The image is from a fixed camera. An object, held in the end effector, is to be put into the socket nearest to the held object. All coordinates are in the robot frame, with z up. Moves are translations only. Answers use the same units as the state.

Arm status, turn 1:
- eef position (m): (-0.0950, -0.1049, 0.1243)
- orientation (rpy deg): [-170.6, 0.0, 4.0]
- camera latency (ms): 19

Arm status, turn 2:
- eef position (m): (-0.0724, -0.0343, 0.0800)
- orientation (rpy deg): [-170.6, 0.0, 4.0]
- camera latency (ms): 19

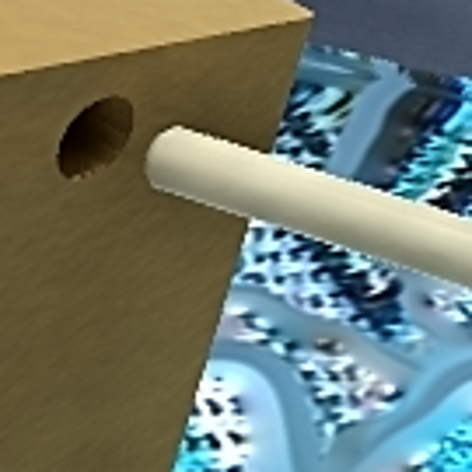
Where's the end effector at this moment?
(-0.0724, -0.0343, 0.0800)

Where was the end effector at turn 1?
(-0.0950, -0.1049, 0.1243)
